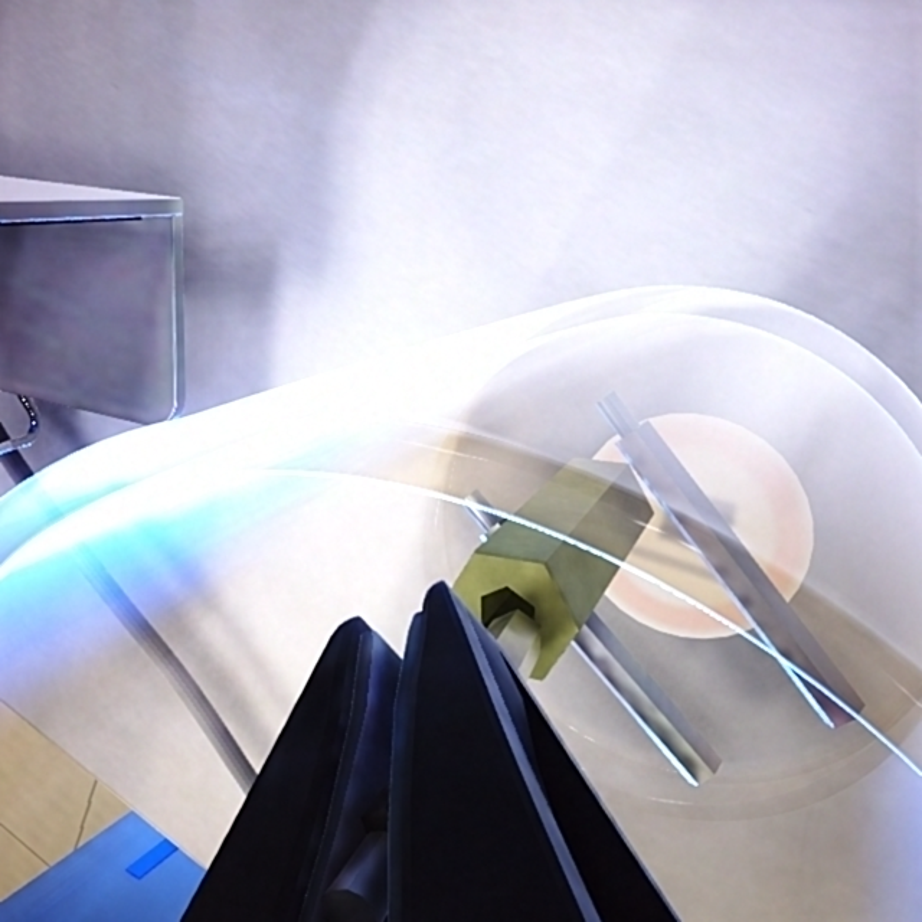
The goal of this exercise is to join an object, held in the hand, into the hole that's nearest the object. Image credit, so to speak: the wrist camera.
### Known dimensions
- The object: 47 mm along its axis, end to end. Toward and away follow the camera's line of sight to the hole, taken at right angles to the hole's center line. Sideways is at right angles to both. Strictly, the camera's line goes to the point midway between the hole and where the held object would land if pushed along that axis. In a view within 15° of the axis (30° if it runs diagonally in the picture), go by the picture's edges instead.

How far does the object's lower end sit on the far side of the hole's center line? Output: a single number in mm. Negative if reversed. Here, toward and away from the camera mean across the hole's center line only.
+0.2
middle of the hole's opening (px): [507, 617]

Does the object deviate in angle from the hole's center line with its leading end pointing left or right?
left

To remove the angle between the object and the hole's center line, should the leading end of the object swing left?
no
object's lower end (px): [516, 636]

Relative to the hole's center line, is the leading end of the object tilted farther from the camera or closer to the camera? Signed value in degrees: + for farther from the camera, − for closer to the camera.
+15.1
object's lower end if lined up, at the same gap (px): [503, 622]
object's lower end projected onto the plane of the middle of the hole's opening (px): [520, 630]
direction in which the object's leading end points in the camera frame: [0.23, -0.09, 0.97]
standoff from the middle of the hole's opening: 1.2 mm

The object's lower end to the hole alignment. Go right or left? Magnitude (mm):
left, 1.9 mm

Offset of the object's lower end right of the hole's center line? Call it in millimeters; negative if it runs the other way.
+1.9
